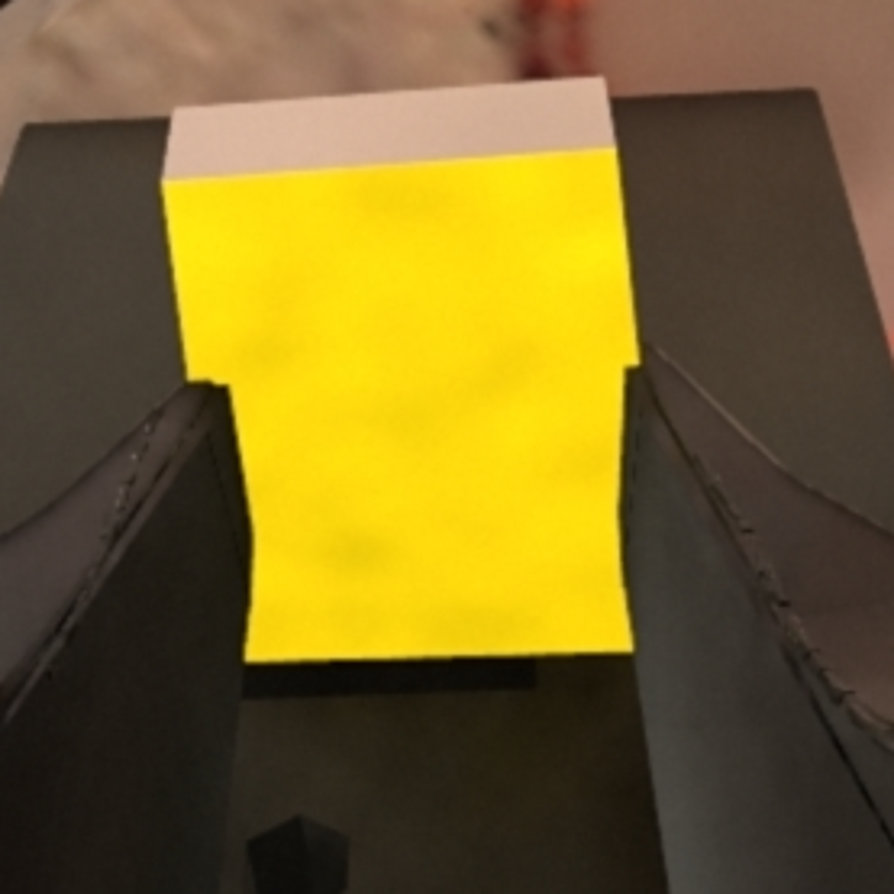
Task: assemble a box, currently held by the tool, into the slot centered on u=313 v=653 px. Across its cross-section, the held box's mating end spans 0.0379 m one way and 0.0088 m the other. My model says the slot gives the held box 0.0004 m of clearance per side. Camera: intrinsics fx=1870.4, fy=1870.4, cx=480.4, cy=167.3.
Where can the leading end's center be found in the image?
(447, 614)
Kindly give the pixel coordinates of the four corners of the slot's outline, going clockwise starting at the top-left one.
(102, 619), (533, 602), (537, 688), (84, 706)
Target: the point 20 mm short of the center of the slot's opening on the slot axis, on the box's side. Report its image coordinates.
(288, 488)
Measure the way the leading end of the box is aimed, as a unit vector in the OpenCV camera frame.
[-0.01, 0.80, 0.59]
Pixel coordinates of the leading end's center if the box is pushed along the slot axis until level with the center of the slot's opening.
(448, 632)
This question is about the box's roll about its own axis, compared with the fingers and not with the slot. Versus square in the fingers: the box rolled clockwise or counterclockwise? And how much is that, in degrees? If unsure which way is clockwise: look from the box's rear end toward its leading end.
1° counterclockwise
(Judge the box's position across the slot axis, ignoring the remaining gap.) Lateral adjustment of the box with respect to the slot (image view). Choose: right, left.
Left
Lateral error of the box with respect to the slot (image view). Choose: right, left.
Right
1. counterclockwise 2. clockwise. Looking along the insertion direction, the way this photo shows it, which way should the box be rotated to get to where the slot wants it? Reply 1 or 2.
2
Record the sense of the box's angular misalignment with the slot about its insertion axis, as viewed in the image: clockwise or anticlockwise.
anticlockwise
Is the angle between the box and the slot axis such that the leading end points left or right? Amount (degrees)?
3° left
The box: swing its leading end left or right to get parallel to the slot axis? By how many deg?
3° right
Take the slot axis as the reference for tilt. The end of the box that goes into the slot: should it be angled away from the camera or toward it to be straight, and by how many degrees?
Toward the camera, 2°
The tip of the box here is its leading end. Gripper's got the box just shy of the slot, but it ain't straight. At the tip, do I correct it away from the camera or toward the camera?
Toward
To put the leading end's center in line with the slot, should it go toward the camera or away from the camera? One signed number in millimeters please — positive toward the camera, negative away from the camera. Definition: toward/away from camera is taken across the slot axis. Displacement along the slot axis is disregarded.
0.2
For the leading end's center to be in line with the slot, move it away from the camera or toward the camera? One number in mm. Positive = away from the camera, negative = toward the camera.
-0.2
